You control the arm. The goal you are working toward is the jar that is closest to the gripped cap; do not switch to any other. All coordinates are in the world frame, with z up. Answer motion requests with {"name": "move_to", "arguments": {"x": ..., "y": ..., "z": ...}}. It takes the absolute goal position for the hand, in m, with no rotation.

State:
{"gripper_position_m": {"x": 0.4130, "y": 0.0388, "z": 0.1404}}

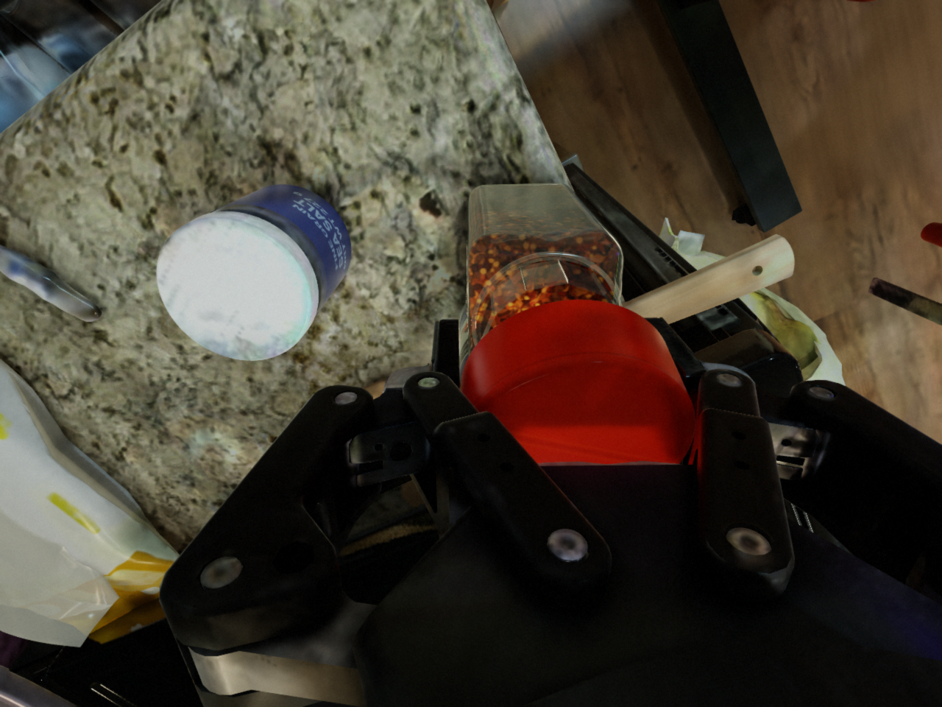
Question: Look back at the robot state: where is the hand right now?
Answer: {"x": 0.4130, "y": 0.0388, "z": 0.1404}
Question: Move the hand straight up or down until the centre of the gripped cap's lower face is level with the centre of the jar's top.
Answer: {"name": "move_to", "arguments": {"x": 0.4130, "y": 0.0388, "z": 0.1122}}
